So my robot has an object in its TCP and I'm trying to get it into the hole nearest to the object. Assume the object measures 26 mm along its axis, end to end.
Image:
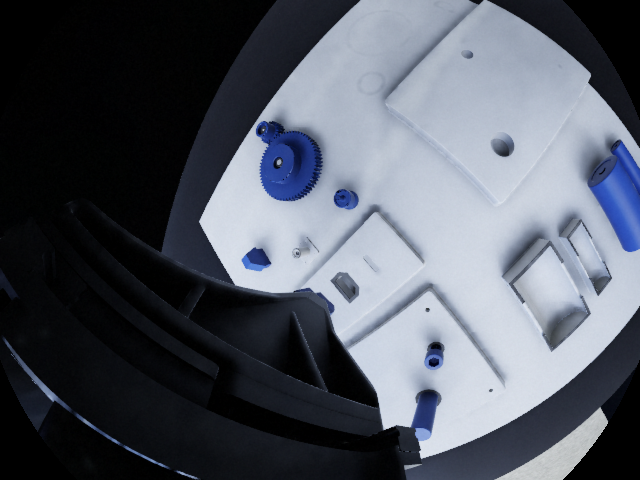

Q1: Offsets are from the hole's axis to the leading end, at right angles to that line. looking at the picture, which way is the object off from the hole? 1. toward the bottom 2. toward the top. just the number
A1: 1

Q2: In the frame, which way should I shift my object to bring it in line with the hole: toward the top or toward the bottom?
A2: top
